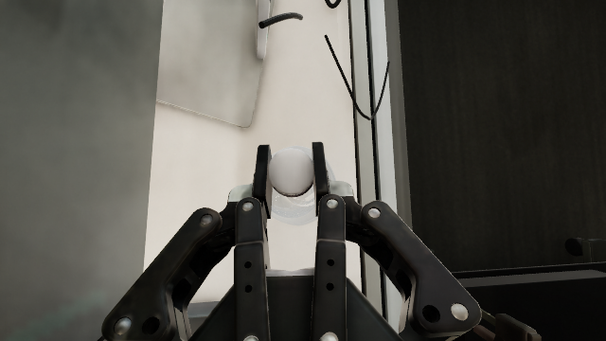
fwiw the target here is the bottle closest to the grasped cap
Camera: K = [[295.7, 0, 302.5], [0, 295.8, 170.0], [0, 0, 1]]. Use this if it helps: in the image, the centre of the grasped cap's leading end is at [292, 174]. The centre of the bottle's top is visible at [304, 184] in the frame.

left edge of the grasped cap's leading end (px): [269, 174]
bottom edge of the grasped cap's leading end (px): [292, 197]
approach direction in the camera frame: [-0.12, 0.07, 0.99]
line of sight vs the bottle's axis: 7.1°
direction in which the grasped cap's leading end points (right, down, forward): [0.00, 0.13, 0.99]
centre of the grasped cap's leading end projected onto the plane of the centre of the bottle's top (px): [291, 174]
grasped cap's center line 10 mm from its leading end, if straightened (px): [293, 173]
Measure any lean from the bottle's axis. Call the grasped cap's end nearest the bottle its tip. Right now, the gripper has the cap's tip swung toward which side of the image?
Right
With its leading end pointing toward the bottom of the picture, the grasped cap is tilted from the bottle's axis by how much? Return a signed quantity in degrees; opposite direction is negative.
3.5
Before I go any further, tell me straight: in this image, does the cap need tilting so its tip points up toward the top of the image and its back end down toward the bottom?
Yes
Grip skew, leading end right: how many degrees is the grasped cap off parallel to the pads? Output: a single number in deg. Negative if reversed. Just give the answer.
-0.4
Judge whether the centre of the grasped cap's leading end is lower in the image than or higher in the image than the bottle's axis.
higher
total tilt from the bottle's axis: 7.7°
